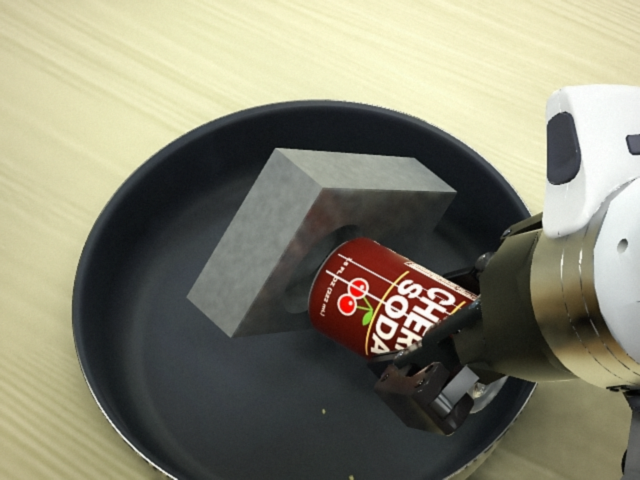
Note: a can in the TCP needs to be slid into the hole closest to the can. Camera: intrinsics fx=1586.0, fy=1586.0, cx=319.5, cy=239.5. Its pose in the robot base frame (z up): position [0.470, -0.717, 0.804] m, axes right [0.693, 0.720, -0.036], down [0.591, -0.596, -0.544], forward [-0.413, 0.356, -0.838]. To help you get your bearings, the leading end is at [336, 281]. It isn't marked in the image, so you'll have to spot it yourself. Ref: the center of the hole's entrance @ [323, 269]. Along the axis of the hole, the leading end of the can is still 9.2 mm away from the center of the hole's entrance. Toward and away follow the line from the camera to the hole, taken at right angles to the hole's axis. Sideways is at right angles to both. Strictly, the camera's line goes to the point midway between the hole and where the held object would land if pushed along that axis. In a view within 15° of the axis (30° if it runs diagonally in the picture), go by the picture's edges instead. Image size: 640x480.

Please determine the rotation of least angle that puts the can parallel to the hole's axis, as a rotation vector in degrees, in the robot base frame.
[0, 8, -8]
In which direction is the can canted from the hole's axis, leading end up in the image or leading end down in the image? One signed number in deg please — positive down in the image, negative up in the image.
10
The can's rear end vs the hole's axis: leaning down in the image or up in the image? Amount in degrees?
10 deg up
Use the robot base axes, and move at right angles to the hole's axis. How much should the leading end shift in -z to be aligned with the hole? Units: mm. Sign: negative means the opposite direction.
-2.5
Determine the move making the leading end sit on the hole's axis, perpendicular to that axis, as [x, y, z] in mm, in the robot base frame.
[0.0, -0.5, 2.5]
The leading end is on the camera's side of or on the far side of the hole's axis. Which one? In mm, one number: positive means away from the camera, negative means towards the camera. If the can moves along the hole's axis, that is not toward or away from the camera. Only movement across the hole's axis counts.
2.6
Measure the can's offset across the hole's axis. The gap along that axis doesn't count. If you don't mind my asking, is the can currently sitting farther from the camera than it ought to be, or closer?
farther
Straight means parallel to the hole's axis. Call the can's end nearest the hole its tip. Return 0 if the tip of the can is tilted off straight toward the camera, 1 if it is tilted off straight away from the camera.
1
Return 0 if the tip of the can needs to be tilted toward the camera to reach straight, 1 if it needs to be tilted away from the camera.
0
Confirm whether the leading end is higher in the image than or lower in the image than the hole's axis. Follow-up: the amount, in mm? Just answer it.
0.5 mm lower
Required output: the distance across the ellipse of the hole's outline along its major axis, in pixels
111
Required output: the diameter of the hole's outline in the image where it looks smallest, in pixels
44
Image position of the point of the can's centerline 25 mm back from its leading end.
[372, 301]
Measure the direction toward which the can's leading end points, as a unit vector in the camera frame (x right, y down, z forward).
[-0.77, -0.42, 0.48]
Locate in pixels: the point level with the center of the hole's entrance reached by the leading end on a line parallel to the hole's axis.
[324, 271]
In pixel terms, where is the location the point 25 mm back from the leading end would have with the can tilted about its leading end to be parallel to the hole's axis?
[368, 309]
